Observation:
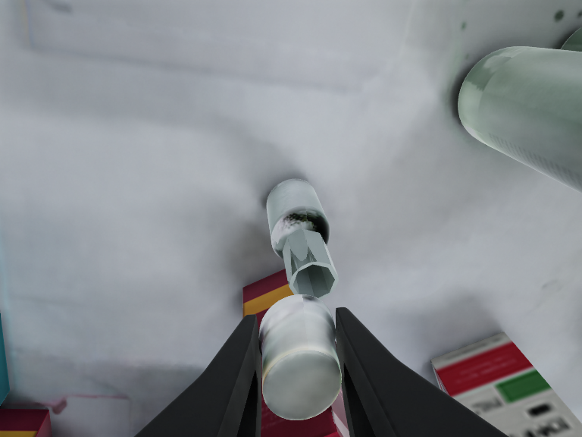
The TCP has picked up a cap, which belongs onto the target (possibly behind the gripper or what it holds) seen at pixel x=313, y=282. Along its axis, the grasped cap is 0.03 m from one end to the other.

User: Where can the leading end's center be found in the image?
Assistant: (296, 327)
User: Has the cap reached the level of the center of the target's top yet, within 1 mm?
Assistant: No
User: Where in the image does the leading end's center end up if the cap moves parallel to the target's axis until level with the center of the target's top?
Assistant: (288, 283)
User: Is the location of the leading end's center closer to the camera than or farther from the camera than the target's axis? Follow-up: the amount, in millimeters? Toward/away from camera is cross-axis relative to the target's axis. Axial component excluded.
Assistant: Closer, 2 mm
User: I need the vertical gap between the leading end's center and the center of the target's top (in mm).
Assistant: 22 mm
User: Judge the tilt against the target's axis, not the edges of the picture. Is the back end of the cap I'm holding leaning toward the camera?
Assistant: Yes.
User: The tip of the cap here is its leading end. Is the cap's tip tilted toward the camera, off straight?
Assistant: No.
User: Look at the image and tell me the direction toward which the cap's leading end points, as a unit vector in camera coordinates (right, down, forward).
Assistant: [-0.03, -0.19, 0.98]
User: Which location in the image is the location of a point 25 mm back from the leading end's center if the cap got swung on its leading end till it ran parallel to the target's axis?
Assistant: (308, 397)
